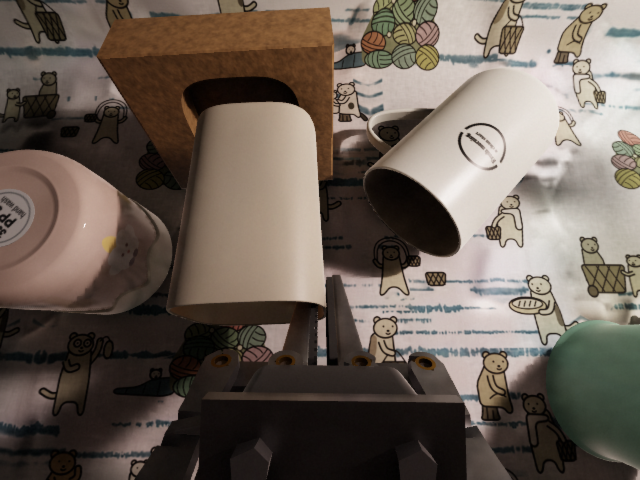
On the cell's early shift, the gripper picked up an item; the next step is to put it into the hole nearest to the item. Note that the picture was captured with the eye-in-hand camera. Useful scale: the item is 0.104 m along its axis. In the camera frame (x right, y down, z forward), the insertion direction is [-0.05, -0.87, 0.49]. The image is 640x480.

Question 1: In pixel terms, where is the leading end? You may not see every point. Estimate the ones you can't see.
(261, 141)

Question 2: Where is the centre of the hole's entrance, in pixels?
(247, 128)

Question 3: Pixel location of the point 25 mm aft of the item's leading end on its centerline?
(260, 177)

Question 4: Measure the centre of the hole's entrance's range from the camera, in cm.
21.4 cm

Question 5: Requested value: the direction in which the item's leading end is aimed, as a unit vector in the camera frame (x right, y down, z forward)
[-0.04, -0.93, 0.37]

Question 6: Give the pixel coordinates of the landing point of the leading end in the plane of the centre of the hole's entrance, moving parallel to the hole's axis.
(262, 129)

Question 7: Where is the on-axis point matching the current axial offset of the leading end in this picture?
(246, 141)

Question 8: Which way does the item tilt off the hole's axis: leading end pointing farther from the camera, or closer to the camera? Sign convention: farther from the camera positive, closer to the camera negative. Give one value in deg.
-7.7

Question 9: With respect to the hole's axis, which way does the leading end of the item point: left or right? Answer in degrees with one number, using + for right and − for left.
-0.9

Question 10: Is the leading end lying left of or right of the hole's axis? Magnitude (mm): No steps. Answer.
9.2 mm right

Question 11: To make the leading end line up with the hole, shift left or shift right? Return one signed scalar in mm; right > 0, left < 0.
-9.2

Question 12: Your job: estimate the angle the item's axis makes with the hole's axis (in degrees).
7.8
